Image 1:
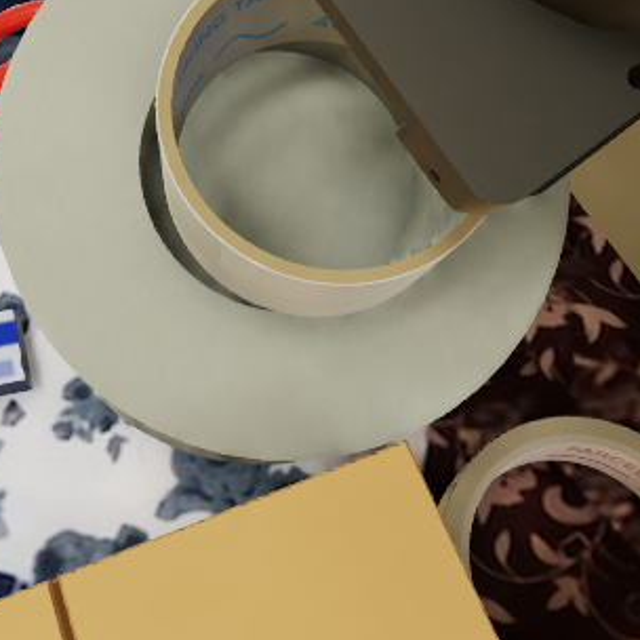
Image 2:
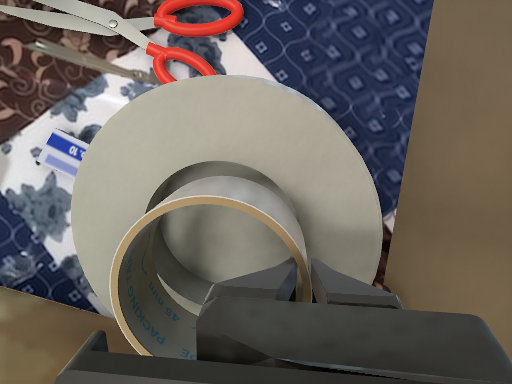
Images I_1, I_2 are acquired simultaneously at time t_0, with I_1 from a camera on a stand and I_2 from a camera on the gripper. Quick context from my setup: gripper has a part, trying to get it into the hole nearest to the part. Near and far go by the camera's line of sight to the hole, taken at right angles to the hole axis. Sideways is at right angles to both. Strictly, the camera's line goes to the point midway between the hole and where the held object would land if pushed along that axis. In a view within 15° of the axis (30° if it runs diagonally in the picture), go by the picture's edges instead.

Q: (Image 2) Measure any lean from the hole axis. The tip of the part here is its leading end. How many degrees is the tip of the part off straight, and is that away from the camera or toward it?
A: 5°, away from the camera

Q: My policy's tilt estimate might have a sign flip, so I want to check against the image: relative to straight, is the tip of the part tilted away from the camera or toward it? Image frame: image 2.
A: The tip is tilted away from the camera.

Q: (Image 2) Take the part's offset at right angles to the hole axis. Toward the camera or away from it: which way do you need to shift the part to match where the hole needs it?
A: Toward

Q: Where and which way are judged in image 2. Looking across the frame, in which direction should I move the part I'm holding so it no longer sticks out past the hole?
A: To the left.
